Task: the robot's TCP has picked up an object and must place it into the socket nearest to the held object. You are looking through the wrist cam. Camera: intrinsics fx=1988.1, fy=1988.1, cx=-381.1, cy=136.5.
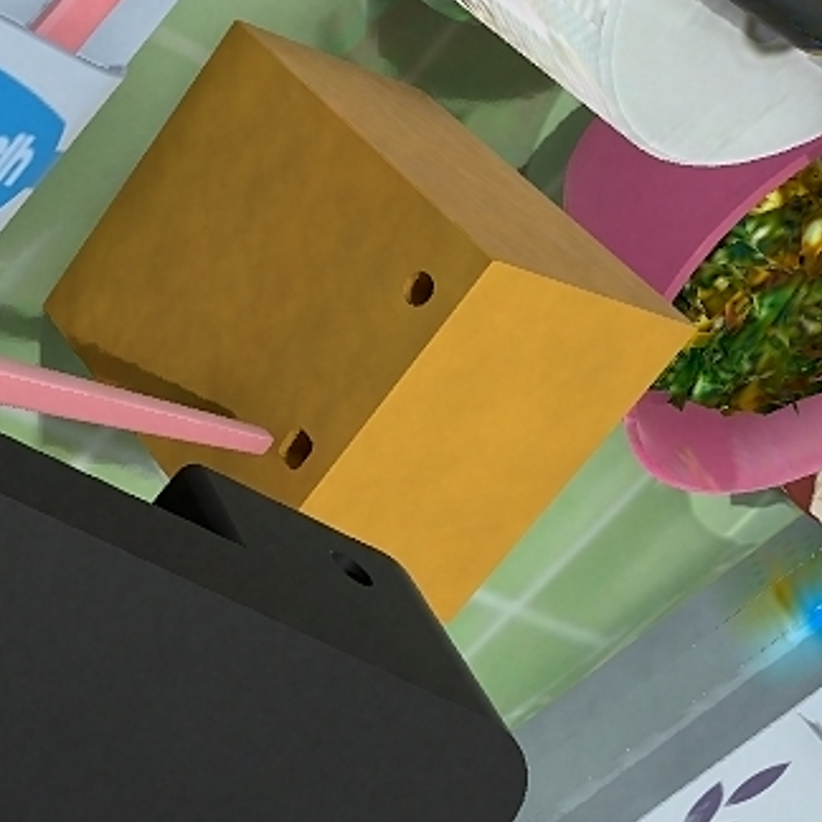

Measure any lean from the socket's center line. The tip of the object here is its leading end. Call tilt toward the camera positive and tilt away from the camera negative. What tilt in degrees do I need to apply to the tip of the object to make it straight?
+8°
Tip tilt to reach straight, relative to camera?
8° toward the camera.
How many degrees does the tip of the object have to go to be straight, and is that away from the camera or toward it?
8°, toward the camera
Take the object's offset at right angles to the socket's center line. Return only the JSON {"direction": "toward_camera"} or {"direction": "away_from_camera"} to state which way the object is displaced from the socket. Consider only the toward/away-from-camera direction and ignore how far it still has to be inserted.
{"direction": "away_from_camera"}
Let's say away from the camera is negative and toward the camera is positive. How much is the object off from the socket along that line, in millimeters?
-3 mm
